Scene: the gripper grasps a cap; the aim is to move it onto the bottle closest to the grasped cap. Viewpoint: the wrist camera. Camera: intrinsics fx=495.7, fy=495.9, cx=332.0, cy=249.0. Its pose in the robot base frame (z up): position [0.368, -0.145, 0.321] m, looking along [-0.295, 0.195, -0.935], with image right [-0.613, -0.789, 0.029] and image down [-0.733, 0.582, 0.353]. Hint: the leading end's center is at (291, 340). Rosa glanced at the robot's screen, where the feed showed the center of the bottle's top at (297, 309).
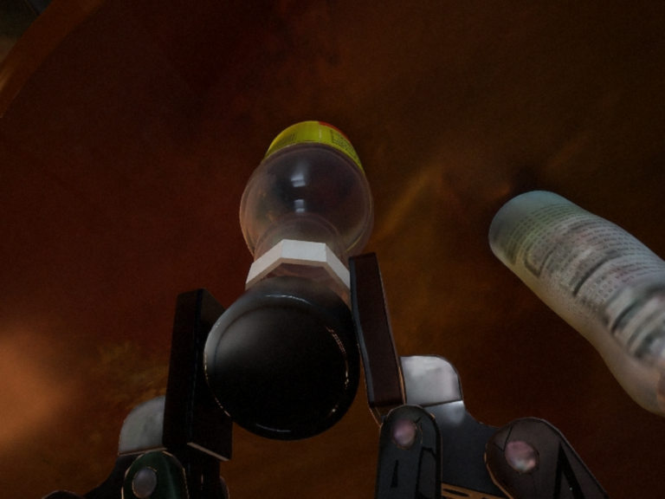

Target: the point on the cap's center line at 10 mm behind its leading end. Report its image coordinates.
(285, 356)

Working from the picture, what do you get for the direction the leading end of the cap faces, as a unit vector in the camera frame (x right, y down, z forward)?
[0.07, -0.20, 0.98]

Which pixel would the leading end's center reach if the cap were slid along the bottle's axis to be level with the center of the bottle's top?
(292, 331)

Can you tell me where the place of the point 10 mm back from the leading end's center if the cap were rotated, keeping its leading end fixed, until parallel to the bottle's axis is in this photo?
(289, 363)

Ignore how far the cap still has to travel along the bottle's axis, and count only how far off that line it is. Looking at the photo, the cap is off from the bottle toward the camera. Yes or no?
No

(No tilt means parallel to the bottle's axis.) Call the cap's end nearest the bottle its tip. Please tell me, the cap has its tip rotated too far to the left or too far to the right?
Too far to the right.

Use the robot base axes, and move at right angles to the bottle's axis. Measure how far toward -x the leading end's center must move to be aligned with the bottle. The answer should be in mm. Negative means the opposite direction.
-4

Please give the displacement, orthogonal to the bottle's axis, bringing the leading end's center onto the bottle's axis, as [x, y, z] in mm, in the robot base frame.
[4.3, -5.2, 0.0]

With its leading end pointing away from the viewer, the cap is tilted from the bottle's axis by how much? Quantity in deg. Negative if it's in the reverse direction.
9

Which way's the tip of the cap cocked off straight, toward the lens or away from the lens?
Away

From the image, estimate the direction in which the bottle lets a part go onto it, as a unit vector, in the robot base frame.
[0.00, 0.00, -1.00]

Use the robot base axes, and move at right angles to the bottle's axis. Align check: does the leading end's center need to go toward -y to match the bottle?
yes
